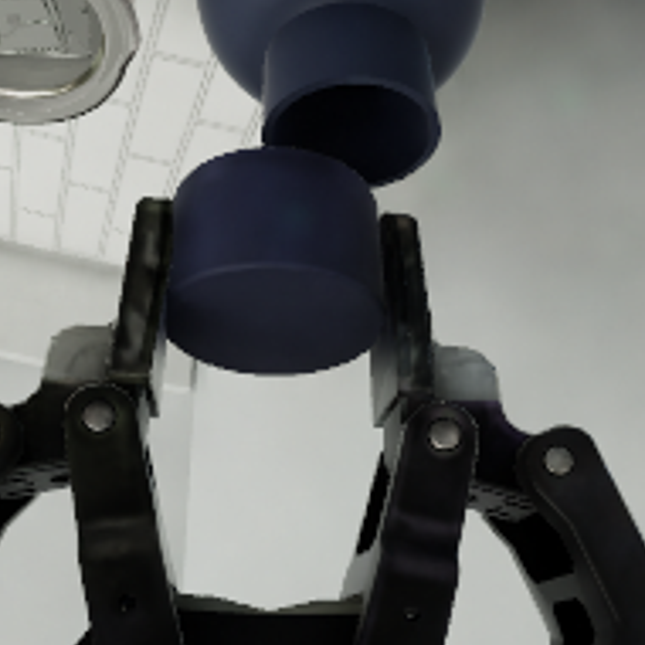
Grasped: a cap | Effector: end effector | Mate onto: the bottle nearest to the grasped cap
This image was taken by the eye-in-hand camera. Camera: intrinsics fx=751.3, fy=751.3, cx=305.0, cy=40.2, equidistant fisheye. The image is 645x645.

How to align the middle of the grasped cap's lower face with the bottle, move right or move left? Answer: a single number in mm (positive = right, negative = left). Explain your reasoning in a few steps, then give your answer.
Leading end at (274, 213), bottle at (351, 139)
Gap along the axis ≈ 9.8 mm
Pushed straight on, it lands at (275, 175)
Its miss has a component of 76.9 px left
Scale that way ≈ 4.82 px/mm
Offset = 76.9 / 4.82 = 16.0 mm
So: 16.0

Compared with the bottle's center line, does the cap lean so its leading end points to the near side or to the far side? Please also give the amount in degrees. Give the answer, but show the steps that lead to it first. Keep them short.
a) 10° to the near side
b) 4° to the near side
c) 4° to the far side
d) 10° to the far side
If it were straight, the cap would be seen about 56° from end-on
It's seen about 52° from end-on
Its back end leans 56 - 52 = 4° to the near side, so its leading end points to the far side
So: c

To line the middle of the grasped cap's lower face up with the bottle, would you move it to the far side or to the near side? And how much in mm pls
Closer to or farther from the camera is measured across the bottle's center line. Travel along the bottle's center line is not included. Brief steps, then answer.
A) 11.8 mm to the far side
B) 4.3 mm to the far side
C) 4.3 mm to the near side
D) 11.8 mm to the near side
Leading end at (274, 213), bottle at (351, 139)
Gap along the axis ≈ 9.8 mm
Pushed straight on, it lands at (275, 175)
Its miss has a component of 35.0 px to the far side
Scale that way ≈ 2.96 px/mm
Offset = 35.0 / 2.96 = 11.8 mm
So: D
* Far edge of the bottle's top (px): (349, 192)
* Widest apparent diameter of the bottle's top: 181 px
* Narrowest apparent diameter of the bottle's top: 115 px
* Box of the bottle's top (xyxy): [260, 75, 441, 191]
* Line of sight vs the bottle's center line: 51°
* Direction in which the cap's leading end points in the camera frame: [-0.01, -0.63, 0.78]
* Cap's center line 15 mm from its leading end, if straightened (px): (273, 276)
